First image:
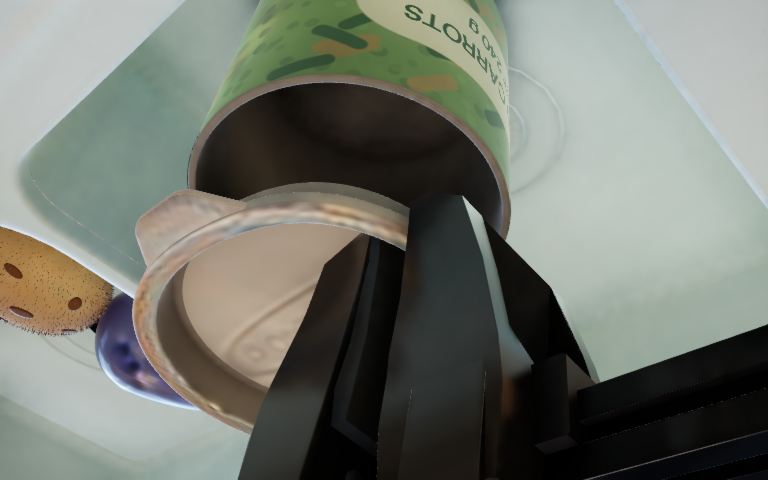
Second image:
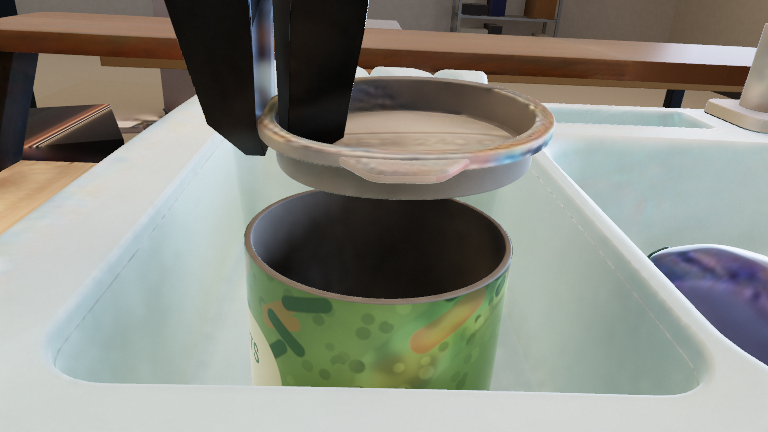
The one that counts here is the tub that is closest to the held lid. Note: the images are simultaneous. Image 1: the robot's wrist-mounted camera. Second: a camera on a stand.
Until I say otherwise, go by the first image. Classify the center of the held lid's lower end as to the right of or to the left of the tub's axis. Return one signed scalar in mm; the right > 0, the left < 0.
-0.5
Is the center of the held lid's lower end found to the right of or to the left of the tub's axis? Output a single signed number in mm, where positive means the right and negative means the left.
-0.5
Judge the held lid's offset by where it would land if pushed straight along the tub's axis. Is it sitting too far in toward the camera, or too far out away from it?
Too far out away from it
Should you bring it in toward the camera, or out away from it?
In toward the camera
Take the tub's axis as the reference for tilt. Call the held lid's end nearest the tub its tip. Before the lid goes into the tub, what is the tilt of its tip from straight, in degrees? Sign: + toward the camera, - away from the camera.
-4°
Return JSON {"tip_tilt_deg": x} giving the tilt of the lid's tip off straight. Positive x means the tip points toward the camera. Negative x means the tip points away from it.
{"tip_tilt_deg": -4}
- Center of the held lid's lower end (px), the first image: [325, 306]
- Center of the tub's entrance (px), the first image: [347, 213]
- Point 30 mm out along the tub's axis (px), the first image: [321, 338]
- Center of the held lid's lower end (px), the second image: [403, 150]
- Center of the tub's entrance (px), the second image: [379, 230]
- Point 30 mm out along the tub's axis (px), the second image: [385, 104]
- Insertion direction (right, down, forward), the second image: [-0.05, 0.91, 0.41]
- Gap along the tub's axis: 19.0 mm
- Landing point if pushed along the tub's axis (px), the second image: [398, 225]
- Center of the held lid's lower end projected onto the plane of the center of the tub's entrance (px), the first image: [340, 232]
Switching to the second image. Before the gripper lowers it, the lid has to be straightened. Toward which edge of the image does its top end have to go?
Right
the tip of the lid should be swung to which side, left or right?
left
